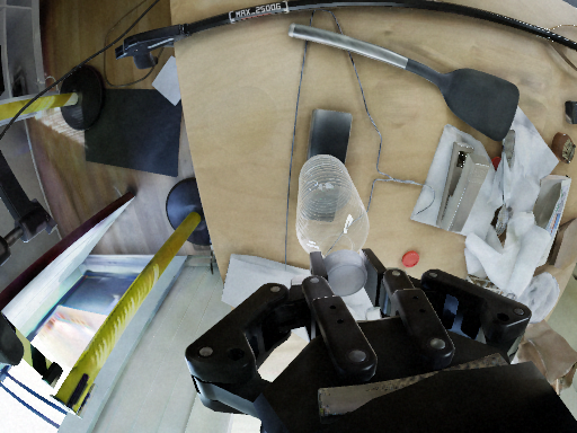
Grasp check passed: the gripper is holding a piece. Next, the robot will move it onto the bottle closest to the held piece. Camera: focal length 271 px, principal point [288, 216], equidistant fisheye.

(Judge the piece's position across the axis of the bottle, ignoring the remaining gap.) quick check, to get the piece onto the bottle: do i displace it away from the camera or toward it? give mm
away from the camera, 7.1 mm
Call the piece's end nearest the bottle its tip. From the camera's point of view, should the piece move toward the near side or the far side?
Toward the far side.
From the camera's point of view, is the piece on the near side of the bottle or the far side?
The near side.
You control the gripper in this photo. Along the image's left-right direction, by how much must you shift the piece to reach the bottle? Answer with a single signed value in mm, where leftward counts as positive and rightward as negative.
+1.7 mm
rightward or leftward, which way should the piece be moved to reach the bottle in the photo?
leftward
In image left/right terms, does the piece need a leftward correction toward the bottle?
Yes
